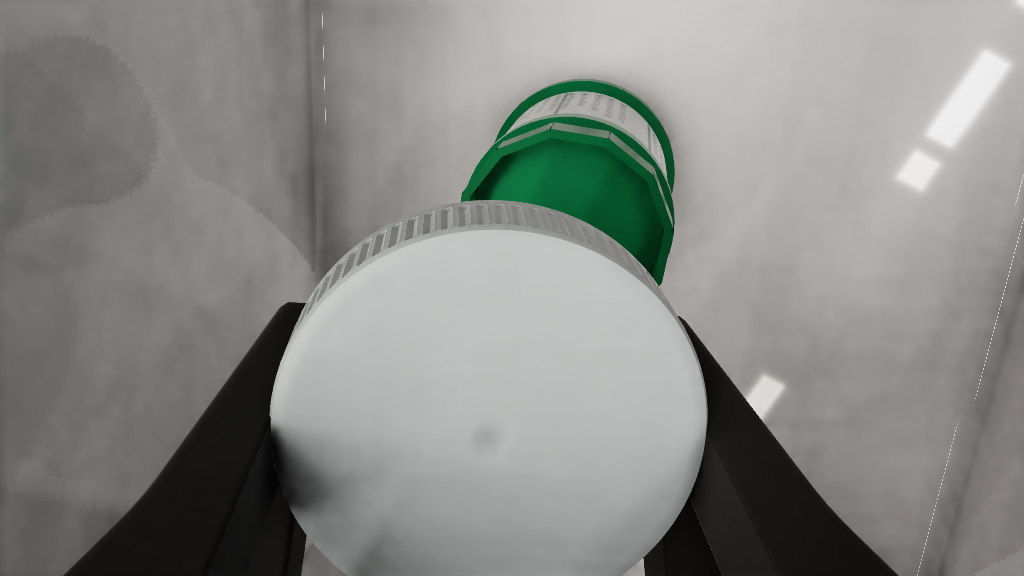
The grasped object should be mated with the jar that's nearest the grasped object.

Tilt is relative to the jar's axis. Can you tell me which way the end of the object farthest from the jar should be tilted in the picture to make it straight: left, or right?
Left
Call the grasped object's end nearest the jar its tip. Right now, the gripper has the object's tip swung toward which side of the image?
Left
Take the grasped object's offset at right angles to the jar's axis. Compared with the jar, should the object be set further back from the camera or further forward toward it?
Further forward
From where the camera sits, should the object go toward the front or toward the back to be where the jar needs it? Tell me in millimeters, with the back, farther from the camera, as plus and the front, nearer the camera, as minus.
-0.9 mm
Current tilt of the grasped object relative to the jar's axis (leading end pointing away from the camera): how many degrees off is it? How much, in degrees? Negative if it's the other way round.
+5
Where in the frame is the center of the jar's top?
(562, 238)
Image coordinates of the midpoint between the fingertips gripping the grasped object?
(482, 338)
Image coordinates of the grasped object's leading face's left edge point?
(288, 347)
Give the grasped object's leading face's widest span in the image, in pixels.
403
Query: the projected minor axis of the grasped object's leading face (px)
363
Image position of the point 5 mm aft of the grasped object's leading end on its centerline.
(490, 419)
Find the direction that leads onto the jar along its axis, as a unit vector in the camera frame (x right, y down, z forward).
[0.14, -0.35, 0.93]
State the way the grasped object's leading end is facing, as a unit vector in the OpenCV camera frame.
[-0.06, -0.32, 0.94]
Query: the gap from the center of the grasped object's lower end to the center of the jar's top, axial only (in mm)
55.4
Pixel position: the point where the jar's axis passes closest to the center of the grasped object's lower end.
(514, 397)
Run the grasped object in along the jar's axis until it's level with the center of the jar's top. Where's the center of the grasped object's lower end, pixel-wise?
(545, 238)
